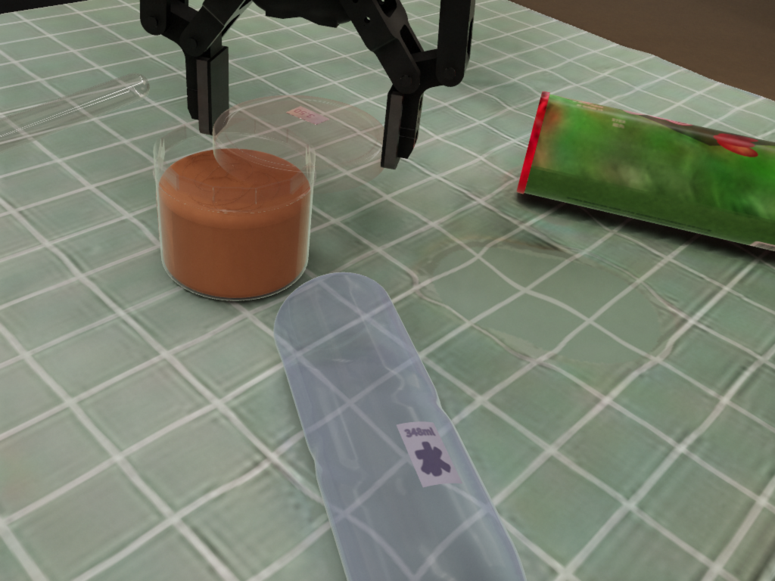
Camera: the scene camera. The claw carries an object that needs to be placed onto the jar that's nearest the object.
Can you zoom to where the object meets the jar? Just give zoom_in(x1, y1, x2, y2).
zoom_in(100, 100, 550, 550)
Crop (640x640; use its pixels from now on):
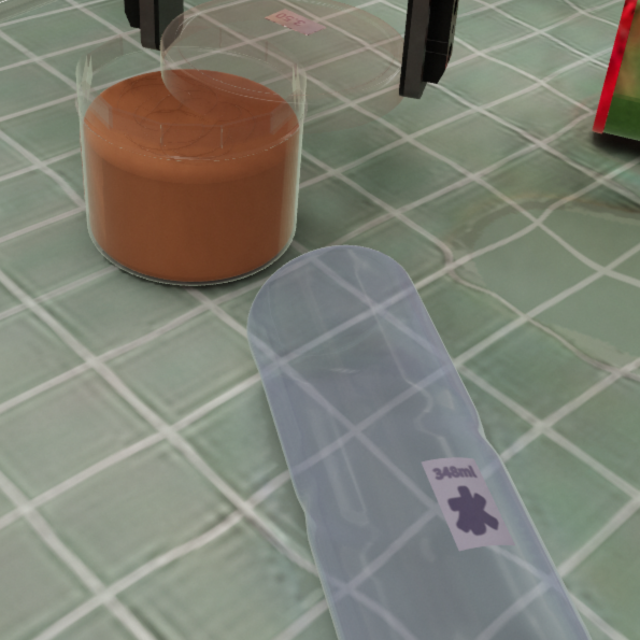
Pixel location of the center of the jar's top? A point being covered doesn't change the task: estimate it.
(193, 72)
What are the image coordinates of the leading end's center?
(286, 71)
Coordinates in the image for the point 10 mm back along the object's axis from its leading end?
(287, 44)
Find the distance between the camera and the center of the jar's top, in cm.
39.2 cm
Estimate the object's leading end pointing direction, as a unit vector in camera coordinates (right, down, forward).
[-0.10, 0.79, 0.60]
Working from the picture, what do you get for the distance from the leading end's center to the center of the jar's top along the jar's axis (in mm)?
9
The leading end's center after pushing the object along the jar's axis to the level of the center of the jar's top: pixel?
(284, 95)
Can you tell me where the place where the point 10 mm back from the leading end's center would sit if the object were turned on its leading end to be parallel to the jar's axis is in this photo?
(287, 44)
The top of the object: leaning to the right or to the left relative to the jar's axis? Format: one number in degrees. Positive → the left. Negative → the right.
1
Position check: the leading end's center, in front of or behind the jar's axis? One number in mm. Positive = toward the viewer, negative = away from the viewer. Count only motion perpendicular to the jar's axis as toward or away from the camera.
13
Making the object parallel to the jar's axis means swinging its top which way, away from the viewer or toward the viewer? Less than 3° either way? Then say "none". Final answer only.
none
